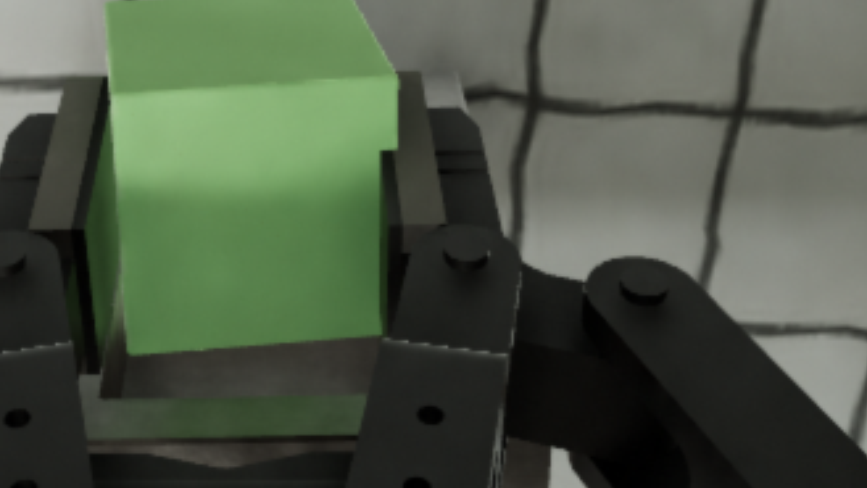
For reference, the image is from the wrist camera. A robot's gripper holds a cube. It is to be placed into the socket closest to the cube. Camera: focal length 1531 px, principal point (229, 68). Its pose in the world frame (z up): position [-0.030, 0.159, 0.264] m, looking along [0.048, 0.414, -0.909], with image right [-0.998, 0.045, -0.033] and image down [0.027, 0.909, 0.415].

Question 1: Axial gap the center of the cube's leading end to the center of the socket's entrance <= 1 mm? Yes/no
no
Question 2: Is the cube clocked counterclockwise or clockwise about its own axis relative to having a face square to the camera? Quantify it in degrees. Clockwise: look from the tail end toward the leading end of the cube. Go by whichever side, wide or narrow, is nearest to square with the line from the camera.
5 degrees counterclockwise
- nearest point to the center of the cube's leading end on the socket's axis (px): (245, 263)
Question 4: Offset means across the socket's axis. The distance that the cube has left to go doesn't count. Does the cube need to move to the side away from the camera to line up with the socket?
Yes
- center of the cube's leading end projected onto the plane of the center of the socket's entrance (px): (249, 325)
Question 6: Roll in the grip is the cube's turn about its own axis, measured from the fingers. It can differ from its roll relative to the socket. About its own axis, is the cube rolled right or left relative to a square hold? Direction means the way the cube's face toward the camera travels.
right
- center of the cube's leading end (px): (247, 277)
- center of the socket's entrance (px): (247, 310)
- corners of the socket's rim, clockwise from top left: (125, 239), (374, 233), (392, 393), (98, 399)
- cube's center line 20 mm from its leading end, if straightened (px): (241, 149)
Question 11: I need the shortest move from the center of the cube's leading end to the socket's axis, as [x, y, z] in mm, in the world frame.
[0.4, 0.0, -3.9]
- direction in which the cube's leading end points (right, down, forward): [0.03, 0.94, 0.35]
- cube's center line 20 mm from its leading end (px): (243, 144)
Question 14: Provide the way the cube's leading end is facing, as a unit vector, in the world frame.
[0.01, 1.00, 0.07]
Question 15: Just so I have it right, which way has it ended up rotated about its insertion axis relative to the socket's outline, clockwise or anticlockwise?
Anticlockwise
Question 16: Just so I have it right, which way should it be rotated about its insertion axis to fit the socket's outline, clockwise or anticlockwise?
Clockwise
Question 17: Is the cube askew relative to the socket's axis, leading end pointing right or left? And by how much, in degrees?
1 degree left
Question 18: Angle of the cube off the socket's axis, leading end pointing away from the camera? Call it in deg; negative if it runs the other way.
-4
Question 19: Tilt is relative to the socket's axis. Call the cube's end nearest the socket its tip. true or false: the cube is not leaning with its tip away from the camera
true
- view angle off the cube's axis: 62 degrees
